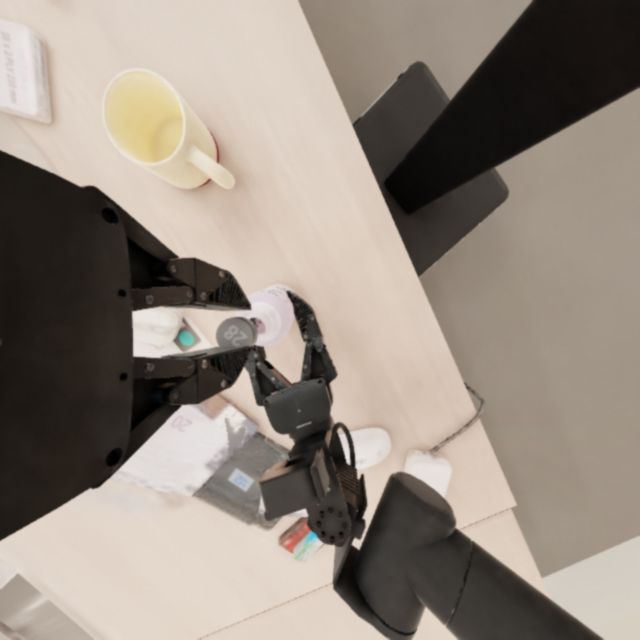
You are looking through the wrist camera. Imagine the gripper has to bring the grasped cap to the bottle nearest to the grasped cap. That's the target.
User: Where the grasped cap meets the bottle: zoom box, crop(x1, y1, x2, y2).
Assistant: crop(200, 290, 300, 390)
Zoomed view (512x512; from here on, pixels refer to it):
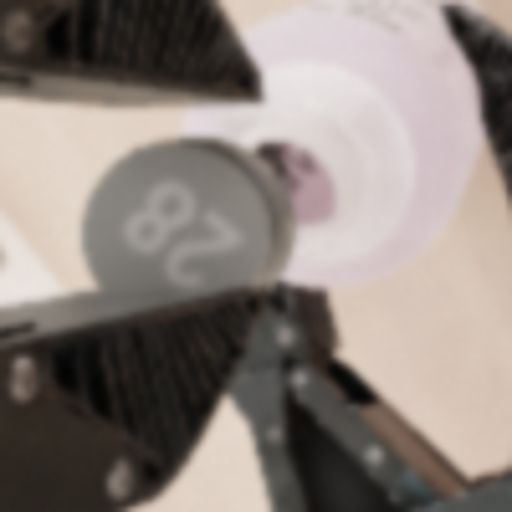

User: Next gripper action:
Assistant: Swing the grasped cap's back end 5° left and 14° toward the bottom of the picture, pivoting on its leading end. Shift the grasped cap 6.6 mm right and 1.0 mm toward the bottom of the picture. Then push it straight on.
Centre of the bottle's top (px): (279, 198)
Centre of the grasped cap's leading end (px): (204, 228)
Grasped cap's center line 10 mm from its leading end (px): (189, 231)
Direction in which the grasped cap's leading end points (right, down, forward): [-0.10, 0.02, 0.99]
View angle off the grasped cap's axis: 13°

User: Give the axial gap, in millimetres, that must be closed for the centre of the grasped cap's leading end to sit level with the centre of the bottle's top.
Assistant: Unclear at this size: roughly 5 to 29 mm. A closer look would settle it.
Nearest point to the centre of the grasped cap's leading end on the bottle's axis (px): (244, 234)
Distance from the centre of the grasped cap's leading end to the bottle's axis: 6.7 mm
